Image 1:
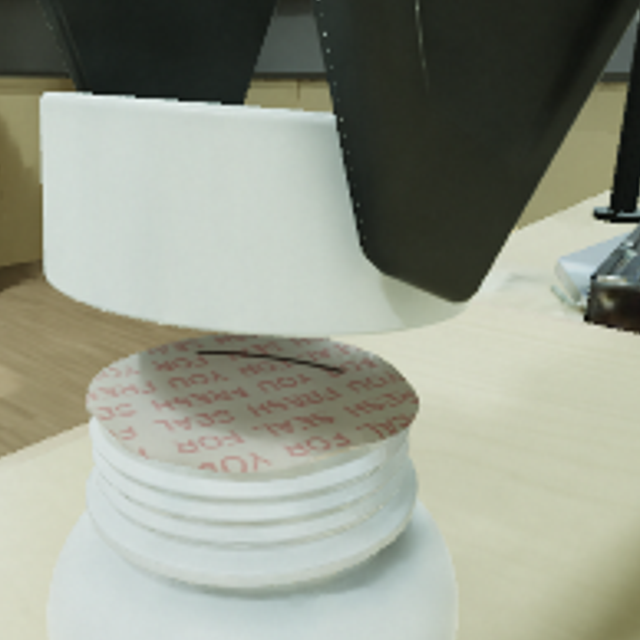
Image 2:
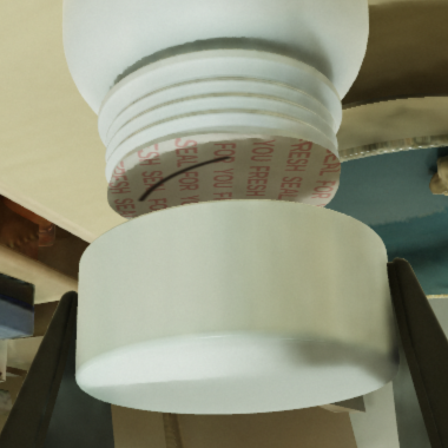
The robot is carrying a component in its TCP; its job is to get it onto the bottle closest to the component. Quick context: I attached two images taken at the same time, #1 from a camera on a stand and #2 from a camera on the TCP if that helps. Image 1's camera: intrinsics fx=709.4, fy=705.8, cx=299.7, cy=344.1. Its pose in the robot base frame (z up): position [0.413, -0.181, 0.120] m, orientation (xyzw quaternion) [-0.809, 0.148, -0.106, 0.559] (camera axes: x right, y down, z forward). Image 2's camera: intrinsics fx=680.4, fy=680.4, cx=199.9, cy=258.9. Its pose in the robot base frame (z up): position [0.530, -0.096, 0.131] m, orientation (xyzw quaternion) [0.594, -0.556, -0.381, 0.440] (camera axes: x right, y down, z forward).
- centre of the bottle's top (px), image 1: (250, 386)
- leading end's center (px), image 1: (263, 274)
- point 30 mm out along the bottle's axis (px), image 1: (244, 108)
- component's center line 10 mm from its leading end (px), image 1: (269, 180)
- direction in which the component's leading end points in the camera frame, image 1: [-0.08, 0.95, 0.31]
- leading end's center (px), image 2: (231, 270)
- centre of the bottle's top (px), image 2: (225, 194)
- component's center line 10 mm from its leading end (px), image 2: (234, 335)
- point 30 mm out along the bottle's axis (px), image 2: (235, 388)
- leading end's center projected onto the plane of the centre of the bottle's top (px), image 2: (227, 190)
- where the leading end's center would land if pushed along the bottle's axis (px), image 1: (265, 384)
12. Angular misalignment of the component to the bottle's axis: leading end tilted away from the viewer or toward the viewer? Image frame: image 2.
away
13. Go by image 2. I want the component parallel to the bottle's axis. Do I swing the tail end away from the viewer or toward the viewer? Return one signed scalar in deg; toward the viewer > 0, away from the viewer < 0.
-5
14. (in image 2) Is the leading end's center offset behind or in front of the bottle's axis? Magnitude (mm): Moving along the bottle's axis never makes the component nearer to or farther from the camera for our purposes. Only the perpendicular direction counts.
in front, 1.7 mm
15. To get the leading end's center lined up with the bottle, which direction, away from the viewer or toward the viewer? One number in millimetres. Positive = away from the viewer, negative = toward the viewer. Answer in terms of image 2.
1.7
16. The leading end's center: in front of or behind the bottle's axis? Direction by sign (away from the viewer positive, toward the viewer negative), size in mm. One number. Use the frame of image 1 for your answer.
0.4
